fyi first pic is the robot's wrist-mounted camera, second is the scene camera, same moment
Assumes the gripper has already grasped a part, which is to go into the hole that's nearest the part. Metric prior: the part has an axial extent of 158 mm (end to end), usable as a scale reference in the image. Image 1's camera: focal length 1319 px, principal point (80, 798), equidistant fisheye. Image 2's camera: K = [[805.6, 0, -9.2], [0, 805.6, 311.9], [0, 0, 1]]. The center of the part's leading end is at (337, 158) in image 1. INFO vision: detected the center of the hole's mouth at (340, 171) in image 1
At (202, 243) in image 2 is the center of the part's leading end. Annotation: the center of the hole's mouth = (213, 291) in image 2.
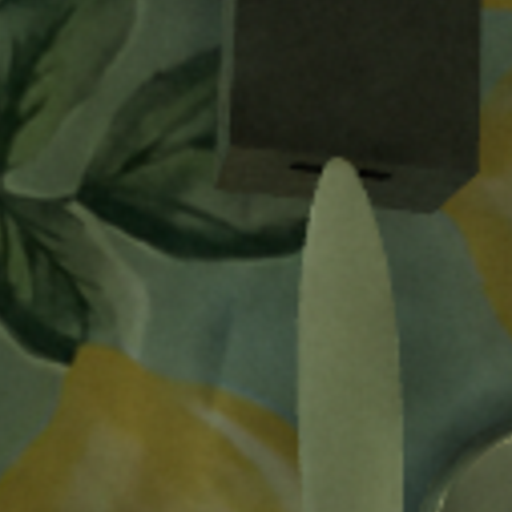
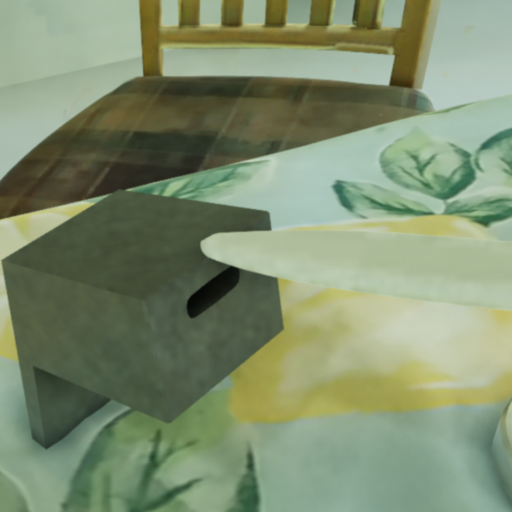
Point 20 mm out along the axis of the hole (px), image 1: (332, 322)
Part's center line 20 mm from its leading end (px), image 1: (346, 318)
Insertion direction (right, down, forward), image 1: [0.06, -0.97, -0.21]
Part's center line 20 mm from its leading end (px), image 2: (330, 257)
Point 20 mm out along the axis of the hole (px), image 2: (329, 319)
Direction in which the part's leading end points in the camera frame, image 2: [-0.66, -0.16, 0.73]
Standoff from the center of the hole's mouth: 1.1 mm
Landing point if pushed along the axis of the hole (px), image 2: (196, 242)
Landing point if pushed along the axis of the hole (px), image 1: (338, 149)
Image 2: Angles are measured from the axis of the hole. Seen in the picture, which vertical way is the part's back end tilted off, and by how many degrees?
Up, 4°
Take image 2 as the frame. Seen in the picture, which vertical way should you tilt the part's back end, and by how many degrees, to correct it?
Down, 4°
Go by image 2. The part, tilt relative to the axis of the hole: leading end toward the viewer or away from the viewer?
Toward
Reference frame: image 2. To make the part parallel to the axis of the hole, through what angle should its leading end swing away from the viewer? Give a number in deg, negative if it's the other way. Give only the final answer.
4
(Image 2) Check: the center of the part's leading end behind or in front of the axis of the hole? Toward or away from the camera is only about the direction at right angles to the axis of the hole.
In front
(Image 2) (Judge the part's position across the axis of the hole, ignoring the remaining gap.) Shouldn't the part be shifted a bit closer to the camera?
No
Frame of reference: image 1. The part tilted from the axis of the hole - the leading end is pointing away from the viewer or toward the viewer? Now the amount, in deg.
0 degrees
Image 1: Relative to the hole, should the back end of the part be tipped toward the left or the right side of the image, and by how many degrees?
Toward the left side, 6 degrees
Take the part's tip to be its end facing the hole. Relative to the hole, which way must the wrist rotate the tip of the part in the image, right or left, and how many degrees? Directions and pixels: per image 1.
Right, 6 degrees
